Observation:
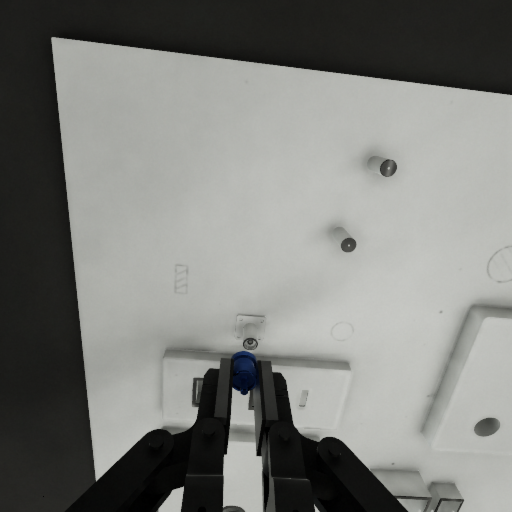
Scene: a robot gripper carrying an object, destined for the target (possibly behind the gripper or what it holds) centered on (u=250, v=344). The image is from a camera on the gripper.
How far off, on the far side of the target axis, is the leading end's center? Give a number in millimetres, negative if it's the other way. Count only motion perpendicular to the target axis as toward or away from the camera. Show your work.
Leading end at x=243, y=361, target at x=250, y=344
Gap along the axis ≈ 10.4 mm
Pushed straight on, it lands at x=243, y=349
Its miss has a component of 4.7 px to the far side
Scale that way ≈ 1.47 px/mm
Offset = 4.7 / 1.47 = 3.2 mm
Answer: 3.2

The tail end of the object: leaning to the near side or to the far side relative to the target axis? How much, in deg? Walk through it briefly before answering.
If it were straight, the object would be seen about 39° from end-on
It's seen about 39° from end-on
Its tail end leans 39 - 39 = 0°
Answer: 0°
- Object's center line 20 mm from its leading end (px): x=243, y=388
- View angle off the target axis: 37°
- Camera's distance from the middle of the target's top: 19.5 cm
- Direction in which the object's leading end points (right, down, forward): [-0.04, -0.36, 0.93]
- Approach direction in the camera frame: [-0.02, -0.37, 0.93]
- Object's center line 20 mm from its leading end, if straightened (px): x=243, y=389
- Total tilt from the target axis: 1°
